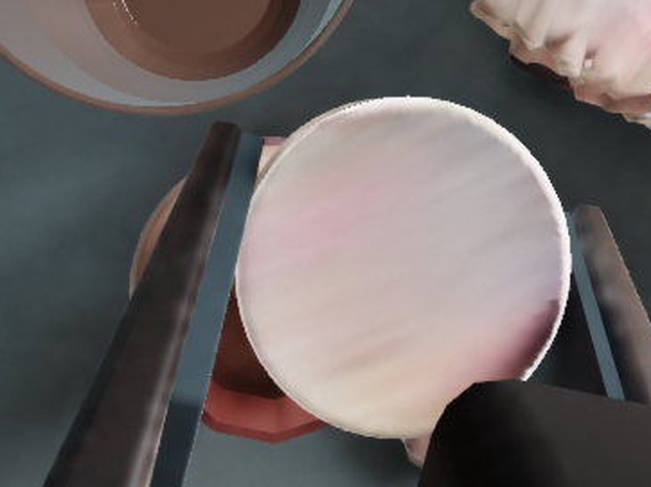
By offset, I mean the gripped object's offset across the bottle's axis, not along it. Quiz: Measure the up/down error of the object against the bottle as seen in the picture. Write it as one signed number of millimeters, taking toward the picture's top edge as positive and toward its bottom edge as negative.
+11.3 mm
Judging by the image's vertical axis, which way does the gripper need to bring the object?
Down
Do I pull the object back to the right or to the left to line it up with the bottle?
left
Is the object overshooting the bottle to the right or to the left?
right
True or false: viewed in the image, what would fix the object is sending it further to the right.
False
